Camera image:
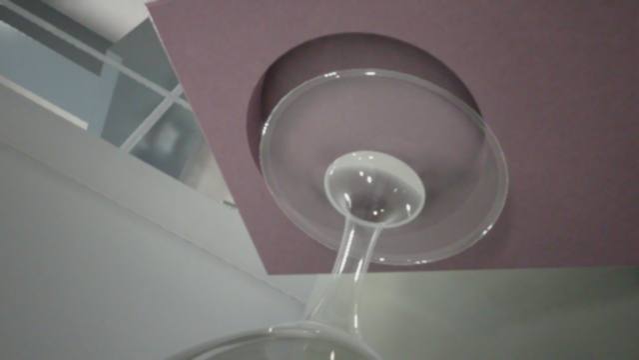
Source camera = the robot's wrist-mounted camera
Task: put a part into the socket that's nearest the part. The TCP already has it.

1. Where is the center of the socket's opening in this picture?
(360, 147)
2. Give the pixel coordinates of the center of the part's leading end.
(378, 176)
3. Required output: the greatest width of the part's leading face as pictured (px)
250 px
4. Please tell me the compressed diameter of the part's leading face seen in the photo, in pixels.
188 px
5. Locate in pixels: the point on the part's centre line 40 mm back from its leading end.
(335, 322)
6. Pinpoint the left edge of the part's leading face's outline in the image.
(262, 142)
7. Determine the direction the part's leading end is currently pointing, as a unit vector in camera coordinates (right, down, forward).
[0.27, -0.64, 0.72]
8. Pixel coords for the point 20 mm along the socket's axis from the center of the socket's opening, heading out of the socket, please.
(344, 200)
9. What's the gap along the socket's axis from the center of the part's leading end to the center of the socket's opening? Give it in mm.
7.0 mm
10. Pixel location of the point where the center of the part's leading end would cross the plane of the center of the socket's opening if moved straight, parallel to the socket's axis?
(382, 158)
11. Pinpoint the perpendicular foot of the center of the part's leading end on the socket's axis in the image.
(355, 164)
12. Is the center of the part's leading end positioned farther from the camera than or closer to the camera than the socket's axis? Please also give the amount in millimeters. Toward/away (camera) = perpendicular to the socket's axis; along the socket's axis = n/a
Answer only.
Farther, 1.4 mm
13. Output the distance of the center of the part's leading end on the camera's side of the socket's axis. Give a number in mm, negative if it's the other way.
-1.4
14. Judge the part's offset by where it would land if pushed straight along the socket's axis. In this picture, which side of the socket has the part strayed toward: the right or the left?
It has strayed toward the right.
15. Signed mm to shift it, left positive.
5.6 mm
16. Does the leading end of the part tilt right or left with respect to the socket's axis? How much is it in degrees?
Right, 1.5 deg
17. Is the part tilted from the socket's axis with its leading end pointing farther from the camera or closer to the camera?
Closer
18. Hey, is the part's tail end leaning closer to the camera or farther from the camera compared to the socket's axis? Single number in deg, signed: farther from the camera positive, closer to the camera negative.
4.2
